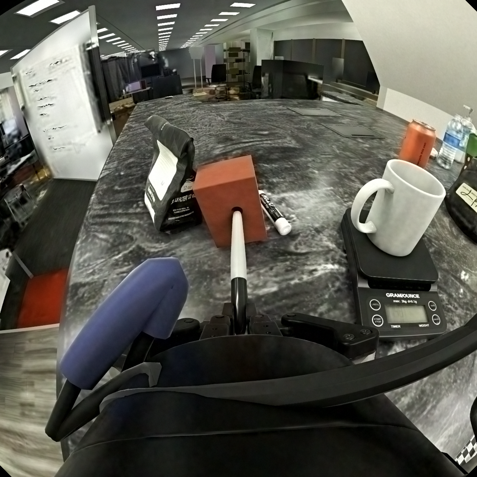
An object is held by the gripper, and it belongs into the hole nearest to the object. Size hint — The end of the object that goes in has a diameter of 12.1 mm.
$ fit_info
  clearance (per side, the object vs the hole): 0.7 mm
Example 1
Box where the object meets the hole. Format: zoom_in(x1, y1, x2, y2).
zoom_in(190, 180, 290, 280)
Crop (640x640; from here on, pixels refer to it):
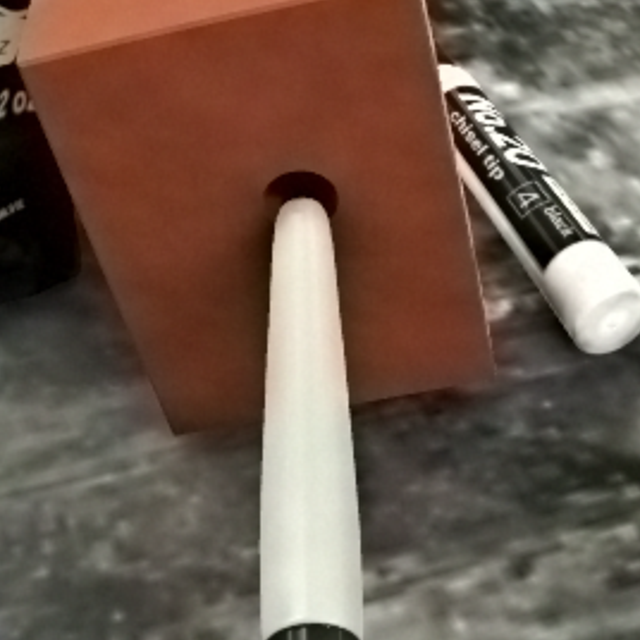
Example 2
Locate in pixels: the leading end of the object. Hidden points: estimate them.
(302, 208)
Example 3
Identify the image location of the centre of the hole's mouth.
(300, 201)
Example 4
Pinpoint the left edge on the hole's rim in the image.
(261, 203)
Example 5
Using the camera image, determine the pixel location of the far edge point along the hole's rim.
(301, 231)
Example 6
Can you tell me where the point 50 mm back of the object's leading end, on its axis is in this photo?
(307, 432)
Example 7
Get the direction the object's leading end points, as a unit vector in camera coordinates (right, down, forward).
[-0.02, -0.75, 0.66]
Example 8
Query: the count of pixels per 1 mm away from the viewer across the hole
4.5
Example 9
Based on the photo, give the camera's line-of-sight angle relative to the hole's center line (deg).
38 deg
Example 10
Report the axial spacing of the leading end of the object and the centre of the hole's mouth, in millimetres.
2 mm
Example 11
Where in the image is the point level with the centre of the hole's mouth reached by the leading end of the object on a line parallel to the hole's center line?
(301, 202)
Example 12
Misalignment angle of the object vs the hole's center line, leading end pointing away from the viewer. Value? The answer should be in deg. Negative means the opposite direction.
-4
